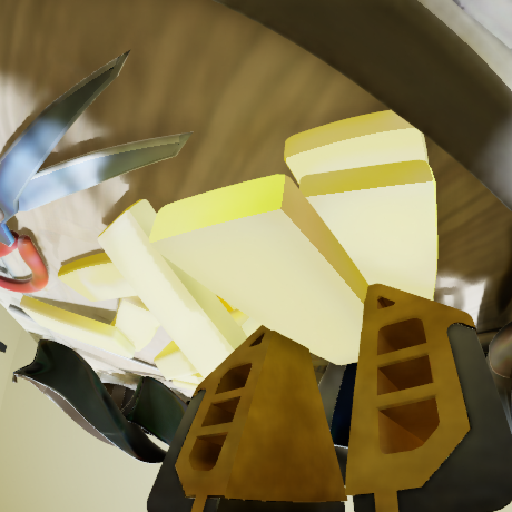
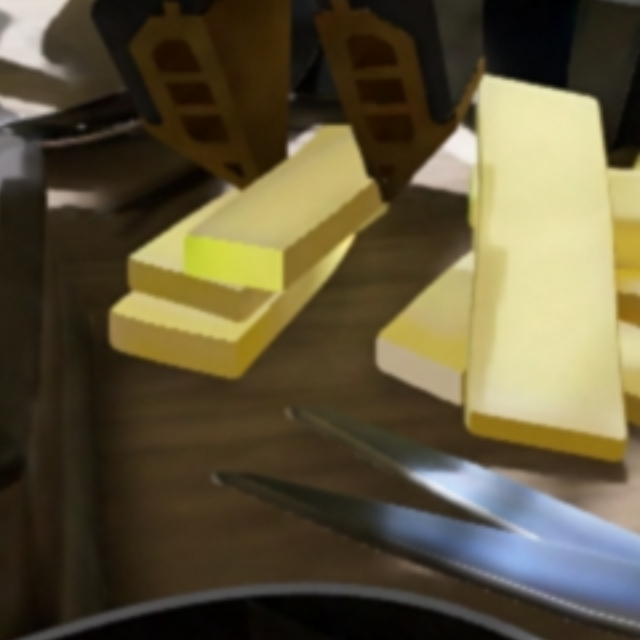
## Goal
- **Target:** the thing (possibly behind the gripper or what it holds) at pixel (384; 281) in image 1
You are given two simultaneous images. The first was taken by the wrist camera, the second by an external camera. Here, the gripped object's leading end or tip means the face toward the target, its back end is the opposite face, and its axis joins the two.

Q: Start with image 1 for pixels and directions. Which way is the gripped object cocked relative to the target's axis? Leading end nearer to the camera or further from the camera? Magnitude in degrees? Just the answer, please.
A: 2° nearer
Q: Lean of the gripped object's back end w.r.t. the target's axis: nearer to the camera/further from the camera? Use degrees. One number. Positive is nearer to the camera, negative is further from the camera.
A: -2
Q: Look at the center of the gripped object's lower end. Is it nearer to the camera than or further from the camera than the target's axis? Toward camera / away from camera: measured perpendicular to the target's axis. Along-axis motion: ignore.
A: nearer
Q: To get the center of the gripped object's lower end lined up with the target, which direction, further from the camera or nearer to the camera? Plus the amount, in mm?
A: 6.2 mm further
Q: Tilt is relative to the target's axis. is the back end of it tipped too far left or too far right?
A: right
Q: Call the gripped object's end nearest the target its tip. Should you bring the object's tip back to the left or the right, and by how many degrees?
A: The right, 10°
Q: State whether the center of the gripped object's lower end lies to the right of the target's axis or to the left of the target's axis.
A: left
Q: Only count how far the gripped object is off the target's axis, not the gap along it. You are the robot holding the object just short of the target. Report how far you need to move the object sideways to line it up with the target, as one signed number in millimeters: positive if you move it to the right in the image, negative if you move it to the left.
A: +20.3 mm
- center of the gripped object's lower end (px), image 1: (316, 287)
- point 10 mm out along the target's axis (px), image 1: (384, 309)
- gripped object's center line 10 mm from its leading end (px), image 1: (319, 319)
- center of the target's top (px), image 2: (274, 208)
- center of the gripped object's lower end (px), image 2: (316, 215)
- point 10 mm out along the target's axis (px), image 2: (275, 172)
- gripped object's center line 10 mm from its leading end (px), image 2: (314, 175)
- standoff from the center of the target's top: 7.3 mm
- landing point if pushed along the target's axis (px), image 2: (315, 242)
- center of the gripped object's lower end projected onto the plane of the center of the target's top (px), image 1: (318, 267)
